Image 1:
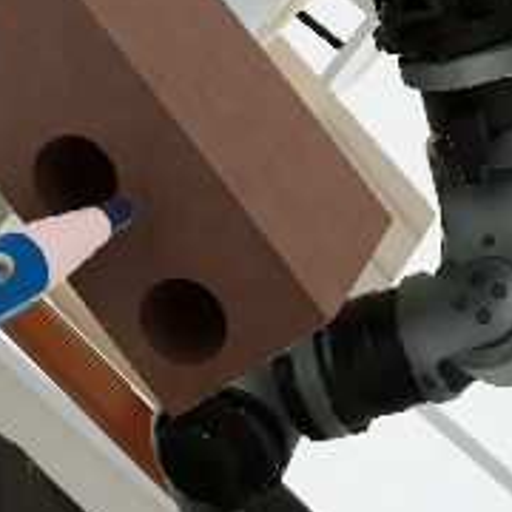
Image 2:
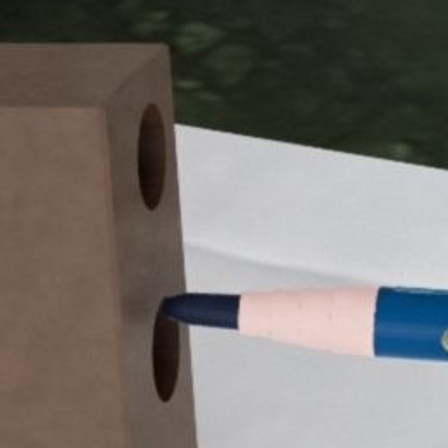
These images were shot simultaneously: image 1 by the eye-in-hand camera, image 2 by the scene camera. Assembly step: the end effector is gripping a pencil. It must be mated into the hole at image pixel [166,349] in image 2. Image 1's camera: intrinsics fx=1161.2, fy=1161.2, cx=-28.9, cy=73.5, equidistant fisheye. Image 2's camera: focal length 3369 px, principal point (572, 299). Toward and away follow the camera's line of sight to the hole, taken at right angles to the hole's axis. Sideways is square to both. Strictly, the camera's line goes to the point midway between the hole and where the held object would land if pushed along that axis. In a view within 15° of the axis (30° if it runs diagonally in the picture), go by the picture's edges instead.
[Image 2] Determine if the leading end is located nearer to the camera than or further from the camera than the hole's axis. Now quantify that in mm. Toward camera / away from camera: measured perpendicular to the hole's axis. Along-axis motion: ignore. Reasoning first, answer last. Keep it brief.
Image 2: leading end at (161, 306), hole at (166, 349)
Image 1: leading end at (131, 205), hole at (74, 180)
Let g be the gap along the axis, d the offset away from image 2's camera, and s the offset downward in image 2
s ≈ -4.2 mm
In image 2 it looks -0.6 mm out along the axis: 0.97 g + 0.26 d = -0.6
In image 1 it looks -3.8 mm out along the axis: 0.52 g + 0.83 d - 0.21 s = -3.8
Solving: g = 1.1 mm, d = -6.3 mm
Answer: 6.3 mm nearer

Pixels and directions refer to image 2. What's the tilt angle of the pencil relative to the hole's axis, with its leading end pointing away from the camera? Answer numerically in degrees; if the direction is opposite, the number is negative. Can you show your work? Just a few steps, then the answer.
If it were straight, the pencil would be seen about 75° from end-on
It's seen about 80° from end-on
Its rear end leans 80 - 75 = 5° further from the camera, so its leading end points nearer to the camera
Answer: -5

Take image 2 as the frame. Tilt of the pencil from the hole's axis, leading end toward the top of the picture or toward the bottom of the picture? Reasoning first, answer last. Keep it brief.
Leading end at (161, 306)
20 mm back along its center line: (363, 320)
If it were straight, that would be at (360, 309)
The difference has a component of 11.1 px toward the bottom of the picture
At about 10.24 px/mm, that's 11.1 / 10.24 = 1.1 mm
Its rear end leans asin(1.1 / 20) = 3° that way, so its leading end points toward the top of the picture
Answer: Up
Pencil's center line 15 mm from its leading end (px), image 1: (56, 246)
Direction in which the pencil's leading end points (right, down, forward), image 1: [0.60, -0.18, 0.78]
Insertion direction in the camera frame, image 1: [0.51, -0.21, 0.83]
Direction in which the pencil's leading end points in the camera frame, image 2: [-1.00, -0.07, 0.05]
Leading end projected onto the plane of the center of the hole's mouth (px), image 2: (150, 306)
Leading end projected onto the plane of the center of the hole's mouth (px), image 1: (135, 201)
